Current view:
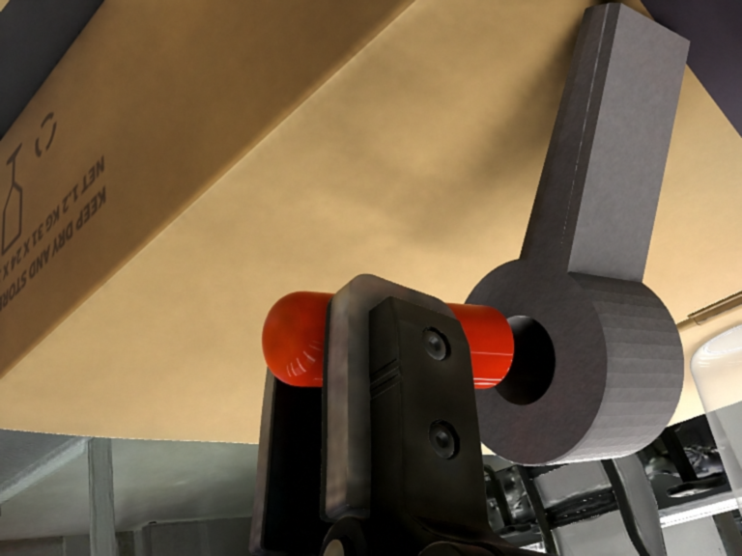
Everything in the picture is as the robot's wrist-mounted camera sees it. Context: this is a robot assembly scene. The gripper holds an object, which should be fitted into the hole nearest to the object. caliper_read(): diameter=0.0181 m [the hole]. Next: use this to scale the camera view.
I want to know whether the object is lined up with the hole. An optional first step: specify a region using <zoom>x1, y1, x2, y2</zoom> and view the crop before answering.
<zoom>190, 156, 590, 556</zoom>
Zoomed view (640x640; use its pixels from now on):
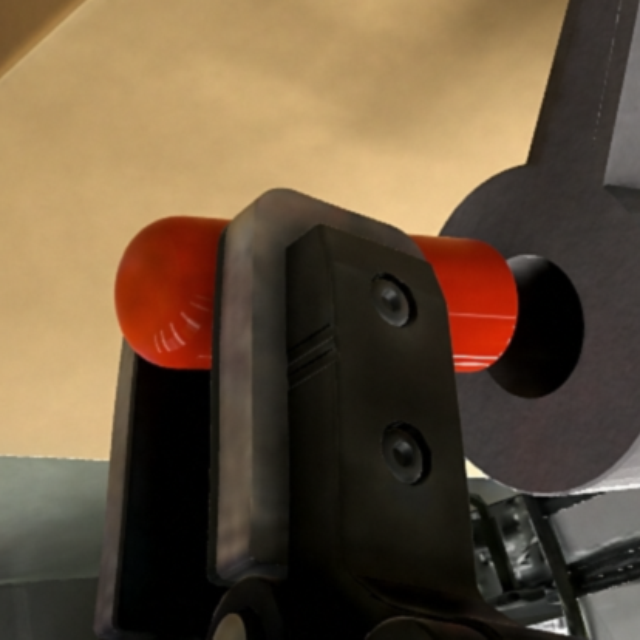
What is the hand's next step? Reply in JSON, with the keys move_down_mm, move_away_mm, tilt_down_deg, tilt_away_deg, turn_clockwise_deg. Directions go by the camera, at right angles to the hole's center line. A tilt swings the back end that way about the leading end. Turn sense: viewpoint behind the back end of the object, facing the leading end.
{"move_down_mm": 2.3, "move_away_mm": -3.6, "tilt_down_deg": 0, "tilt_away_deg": -1, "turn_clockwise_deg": 0}
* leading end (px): (471, 305)
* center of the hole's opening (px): (526, 325)
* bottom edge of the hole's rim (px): (525, 398)
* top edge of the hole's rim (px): (527, 254)
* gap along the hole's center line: 6.4 mm
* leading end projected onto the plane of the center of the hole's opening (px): (506, 306)
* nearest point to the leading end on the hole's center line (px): (491, 324)
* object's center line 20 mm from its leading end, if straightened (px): (348, 299)
